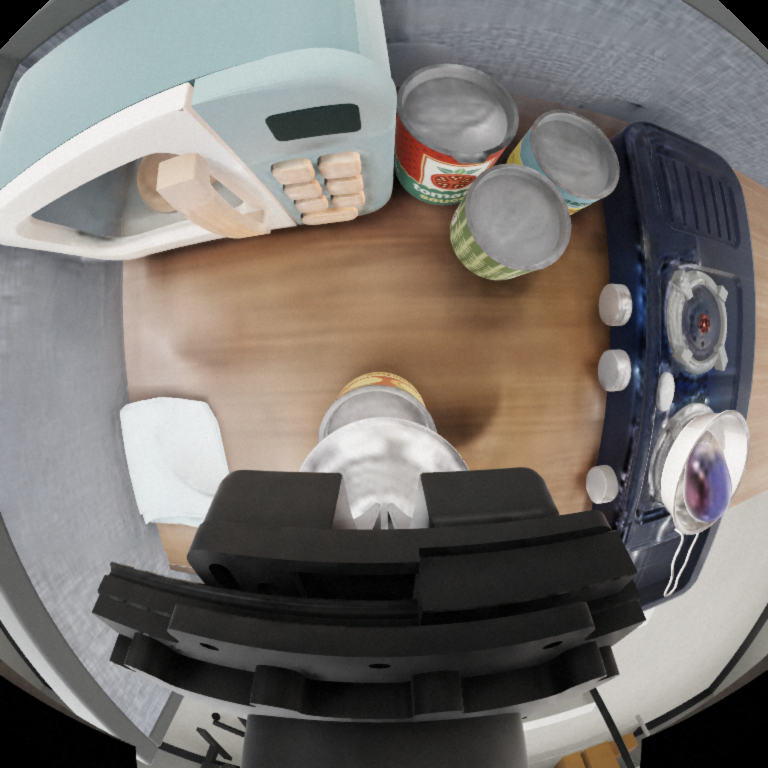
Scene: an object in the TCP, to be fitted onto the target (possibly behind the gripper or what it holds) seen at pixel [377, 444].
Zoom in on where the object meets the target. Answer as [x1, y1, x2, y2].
[190, 360, 510, 680]
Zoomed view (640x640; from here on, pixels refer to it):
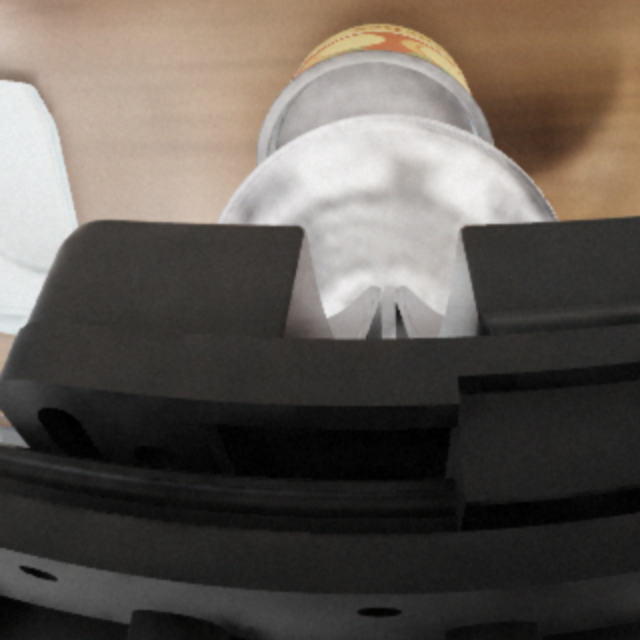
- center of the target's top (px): (374, 169)
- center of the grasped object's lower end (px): (390, 301)
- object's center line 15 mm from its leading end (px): (391, 320)
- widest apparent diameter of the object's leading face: 368 px
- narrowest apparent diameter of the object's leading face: 347 px
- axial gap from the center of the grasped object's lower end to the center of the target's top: 21.9 mm
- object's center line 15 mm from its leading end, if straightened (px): (390, 333)
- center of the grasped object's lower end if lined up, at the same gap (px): (372, 200)
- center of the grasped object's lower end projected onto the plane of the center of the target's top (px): (391, 262)

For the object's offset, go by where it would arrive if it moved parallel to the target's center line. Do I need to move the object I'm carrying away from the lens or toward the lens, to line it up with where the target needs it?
I need to move it toward the lens.

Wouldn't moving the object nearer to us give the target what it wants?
Yes

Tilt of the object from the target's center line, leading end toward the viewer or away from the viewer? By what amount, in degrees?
away, 14°

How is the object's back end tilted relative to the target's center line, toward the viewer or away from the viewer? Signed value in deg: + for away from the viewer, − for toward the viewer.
-14
